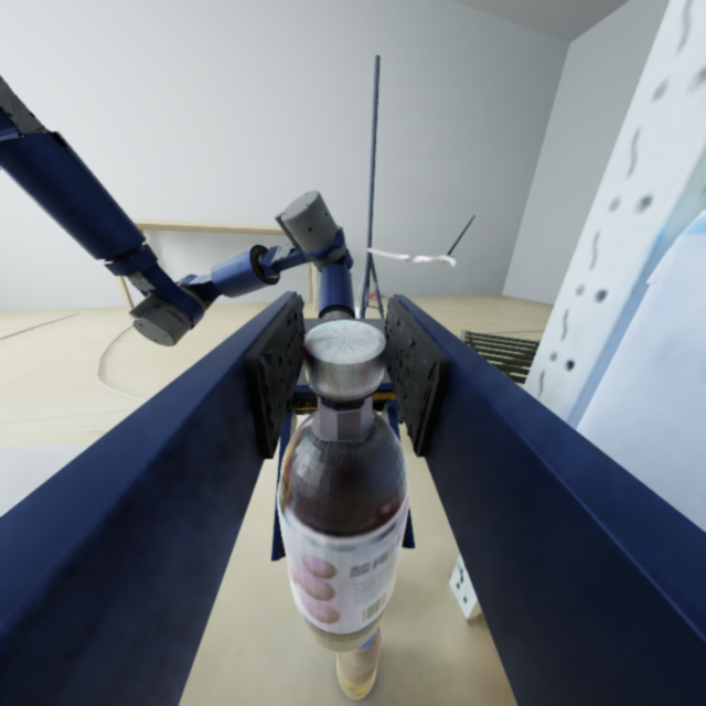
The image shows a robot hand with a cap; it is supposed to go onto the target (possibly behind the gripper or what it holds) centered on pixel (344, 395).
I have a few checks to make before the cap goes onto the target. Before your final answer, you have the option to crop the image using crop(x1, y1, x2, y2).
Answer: crop(250, 310, 420, 480)
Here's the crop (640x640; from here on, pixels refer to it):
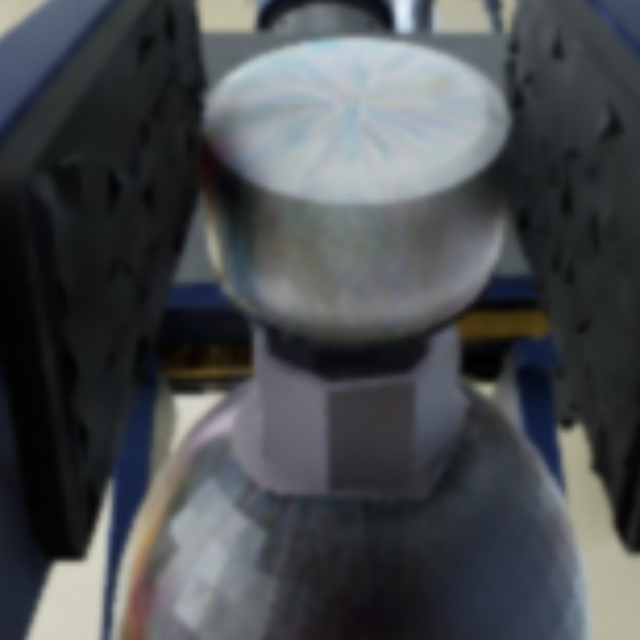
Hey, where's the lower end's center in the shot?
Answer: (355,242)
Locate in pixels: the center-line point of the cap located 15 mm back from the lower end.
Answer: (355,131)
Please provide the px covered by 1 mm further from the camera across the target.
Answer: 4.5
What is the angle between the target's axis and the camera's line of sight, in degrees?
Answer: 56°
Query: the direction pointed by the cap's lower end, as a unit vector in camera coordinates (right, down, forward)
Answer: [-0.02, 0.81, 0.58]
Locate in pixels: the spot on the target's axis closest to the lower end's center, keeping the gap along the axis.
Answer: (354,218)
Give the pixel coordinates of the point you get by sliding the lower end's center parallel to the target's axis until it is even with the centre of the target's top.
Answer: (354,351)
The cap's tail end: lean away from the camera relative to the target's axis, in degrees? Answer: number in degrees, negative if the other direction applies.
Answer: -12
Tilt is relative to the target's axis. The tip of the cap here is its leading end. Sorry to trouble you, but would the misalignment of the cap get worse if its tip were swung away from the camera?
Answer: Yes
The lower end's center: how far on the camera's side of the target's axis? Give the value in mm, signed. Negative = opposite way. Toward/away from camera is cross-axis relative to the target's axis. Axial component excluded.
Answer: 6
